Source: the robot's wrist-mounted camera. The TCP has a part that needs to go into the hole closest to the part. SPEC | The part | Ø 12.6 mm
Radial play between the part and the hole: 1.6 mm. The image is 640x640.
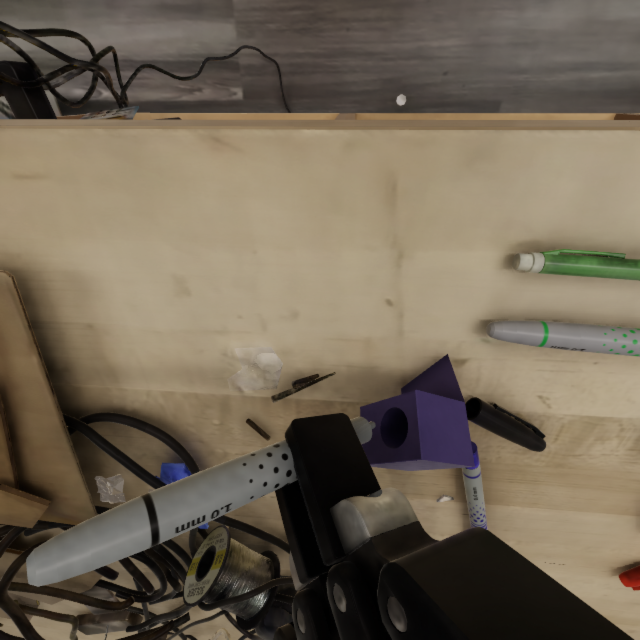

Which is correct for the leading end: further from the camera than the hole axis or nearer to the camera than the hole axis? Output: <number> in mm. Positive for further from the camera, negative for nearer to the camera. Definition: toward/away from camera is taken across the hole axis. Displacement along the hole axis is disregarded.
+1

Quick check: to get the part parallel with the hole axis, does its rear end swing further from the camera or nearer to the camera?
further

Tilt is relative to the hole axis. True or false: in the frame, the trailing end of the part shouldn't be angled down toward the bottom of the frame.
True

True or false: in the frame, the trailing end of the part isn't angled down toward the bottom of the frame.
False
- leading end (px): (374, 424)
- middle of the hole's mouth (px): (393, 427)
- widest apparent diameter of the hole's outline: 41 px
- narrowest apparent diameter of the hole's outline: 27 px
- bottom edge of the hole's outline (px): (391, 448)
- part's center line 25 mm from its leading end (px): (325, 444)
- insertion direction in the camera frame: [0.85, 0.28, 0.45]
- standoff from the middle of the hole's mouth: 9 mm
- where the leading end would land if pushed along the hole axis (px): (391, 427)
